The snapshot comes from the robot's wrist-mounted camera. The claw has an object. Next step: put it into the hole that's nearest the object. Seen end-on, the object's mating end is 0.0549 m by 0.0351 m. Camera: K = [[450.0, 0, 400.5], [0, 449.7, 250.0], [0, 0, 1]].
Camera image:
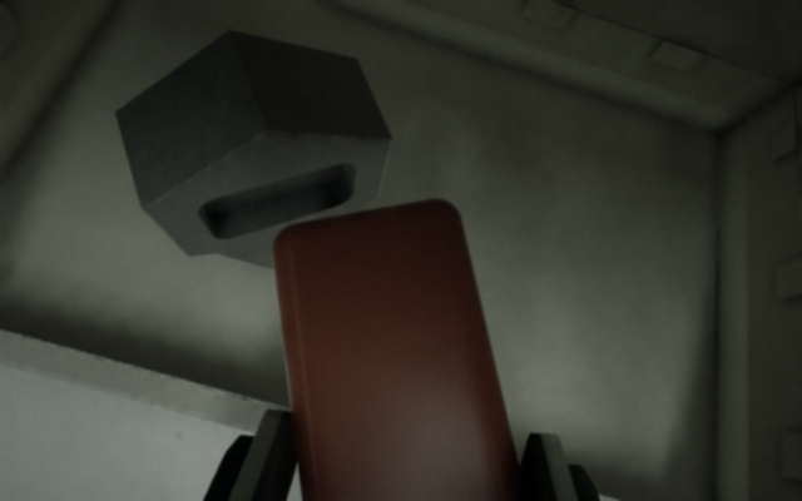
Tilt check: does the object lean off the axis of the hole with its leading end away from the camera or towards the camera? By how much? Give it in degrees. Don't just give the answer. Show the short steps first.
If it were straight, the object would be seen about 71° from end-on
It's seen about 72° from end-on
Its rear end leans 72 - 71 = 1° away from the camera, so its leading end points towards the camera
So: 1° towards
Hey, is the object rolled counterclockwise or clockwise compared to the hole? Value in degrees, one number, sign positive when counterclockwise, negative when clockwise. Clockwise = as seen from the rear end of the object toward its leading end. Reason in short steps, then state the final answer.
Across its leading end, its midline runs from (290, 236) to (442, 207)
Matched to the hole, that would run from (287, 231) to (440, 212)
So it's rolled about 11° counterclockwise
So: 11
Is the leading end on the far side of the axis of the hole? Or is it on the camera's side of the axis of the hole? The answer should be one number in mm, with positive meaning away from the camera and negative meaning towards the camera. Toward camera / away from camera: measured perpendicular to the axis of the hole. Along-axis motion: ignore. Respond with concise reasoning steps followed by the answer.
Leading end at (366, 221), hole at (283, 203)
Gap along the axis ≈ 26.2 mm
Pushed straight in, it lands at (337, 150)
Its miss has a component of 31.8 px towards the camera
Scale that way ≈ 1.31 px/mm
Offset = 31.8 / 1.31 = 24.3 mm
So: -24.3
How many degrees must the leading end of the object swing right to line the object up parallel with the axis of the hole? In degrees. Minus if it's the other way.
-11
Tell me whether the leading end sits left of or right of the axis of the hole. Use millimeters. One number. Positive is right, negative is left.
23.8
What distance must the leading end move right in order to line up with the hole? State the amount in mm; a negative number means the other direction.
-23.8
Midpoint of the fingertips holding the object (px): (412, 424)
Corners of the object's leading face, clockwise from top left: (277, 222), (445, 191), (439, 221), (301, 247)
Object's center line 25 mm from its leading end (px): (380, 300)
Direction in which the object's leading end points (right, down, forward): [-0.19, -0.95, 0.24]
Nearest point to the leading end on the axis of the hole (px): (306, 267)
